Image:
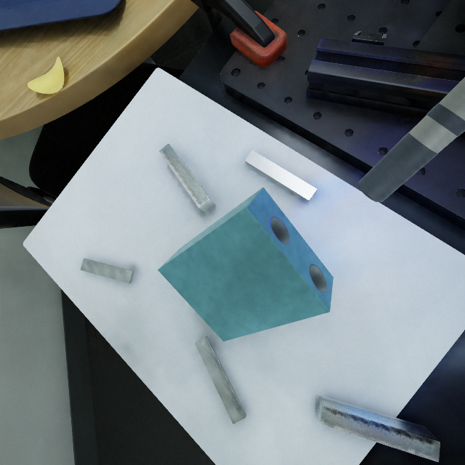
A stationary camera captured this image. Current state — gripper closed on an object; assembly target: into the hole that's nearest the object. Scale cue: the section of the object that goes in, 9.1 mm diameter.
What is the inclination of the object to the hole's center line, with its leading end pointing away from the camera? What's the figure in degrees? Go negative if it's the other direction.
+8.2

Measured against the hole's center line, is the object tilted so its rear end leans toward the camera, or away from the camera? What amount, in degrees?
8.2 deg toward

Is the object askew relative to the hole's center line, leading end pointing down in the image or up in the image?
Down

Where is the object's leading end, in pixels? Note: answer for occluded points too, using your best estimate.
(368, 193)

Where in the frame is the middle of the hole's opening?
(280, 230)

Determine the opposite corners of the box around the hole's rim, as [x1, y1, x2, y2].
[270, 217, 289, 243]

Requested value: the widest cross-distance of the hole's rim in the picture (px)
29

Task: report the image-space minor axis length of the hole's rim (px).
13

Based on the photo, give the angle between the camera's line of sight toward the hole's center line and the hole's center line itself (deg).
63.1

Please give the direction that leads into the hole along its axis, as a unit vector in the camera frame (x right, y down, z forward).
[-0.67, 0.44, 0.59]

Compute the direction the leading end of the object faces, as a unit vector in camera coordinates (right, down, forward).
[-0.44, 0.63, 0.65]

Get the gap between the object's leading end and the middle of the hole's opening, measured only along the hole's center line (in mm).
32.7

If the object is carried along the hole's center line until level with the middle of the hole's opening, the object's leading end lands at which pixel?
(284, 238)

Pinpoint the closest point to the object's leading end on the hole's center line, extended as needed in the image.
(363, 183)

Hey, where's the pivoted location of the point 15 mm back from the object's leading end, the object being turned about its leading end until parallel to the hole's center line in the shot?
(423, 163)
